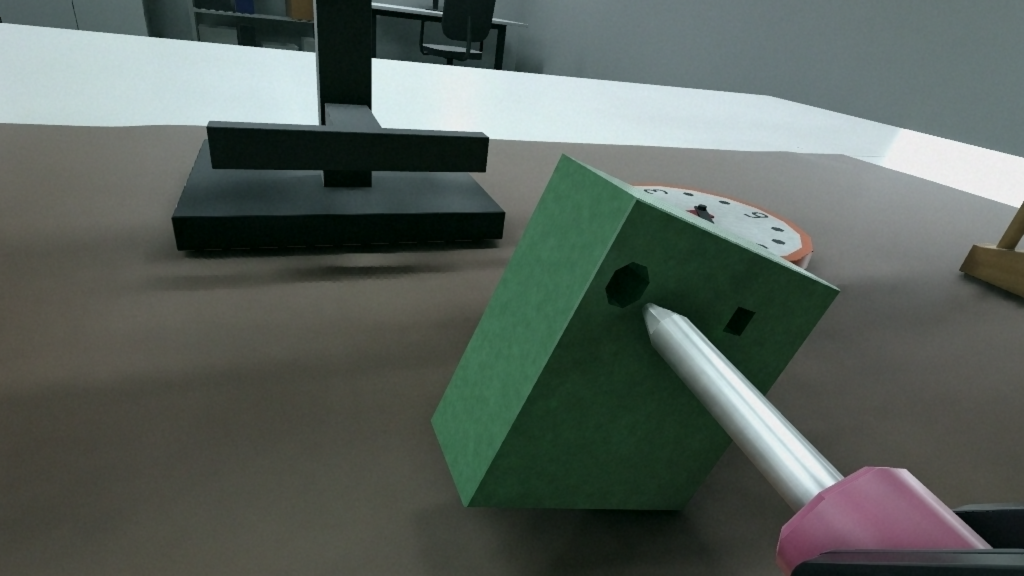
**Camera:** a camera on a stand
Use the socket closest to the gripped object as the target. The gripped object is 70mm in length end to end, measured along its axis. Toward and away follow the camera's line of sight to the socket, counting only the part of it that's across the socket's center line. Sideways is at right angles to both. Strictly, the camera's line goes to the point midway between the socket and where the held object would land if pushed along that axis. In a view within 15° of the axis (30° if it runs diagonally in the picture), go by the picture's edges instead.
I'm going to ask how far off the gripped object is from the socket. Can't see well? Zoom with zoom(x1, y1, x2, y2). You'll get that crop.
zoom(530, 220, 740, 430)
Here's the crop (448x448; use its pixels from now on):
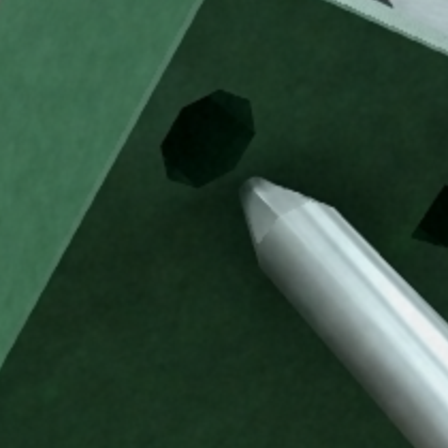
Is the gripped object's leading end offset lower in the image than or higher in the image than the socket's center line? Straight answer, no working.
lower
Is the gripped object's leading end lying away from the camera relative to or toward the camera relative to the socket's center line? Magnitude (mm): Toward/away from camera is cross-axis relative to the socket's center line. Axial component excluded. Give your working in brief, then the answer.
Leading end at (249, 186), socket at (208, 139)
Gap along the axis ≈ 1.2 mm
Pushed straight in, it lands at (241, 179)
Its miss has a component of 50.8 px away from the camera
Scale that way ≈ 8.17 px/mm
Offset = 50.8 / 8.17 = 6.2 mm
So: away, 6.2 mm
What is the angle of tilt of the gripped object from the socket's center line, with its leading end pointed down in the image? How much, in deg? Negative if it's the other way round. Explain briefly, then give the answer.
Leading end at (249, 186)
20 mm back along its center line: (399, 350)
If it were straight, that would be at (410, 325)
The difference has a component of 26.1 px down in the image
At about 13.9 px/mm, that's 26.1 / 13.9 = 1.9 mm
Its rear end leans asin(1.9 / 20) = 5° that way, so its leading end points up in the image
So: -5
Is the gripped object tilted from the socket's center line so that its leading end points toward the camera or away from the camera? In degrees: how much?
toward, 4 degrees
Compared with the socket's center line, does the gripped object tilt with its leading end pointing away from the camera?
no
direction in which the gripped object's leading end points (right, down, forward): [-0.37, -0.57, 0.73]
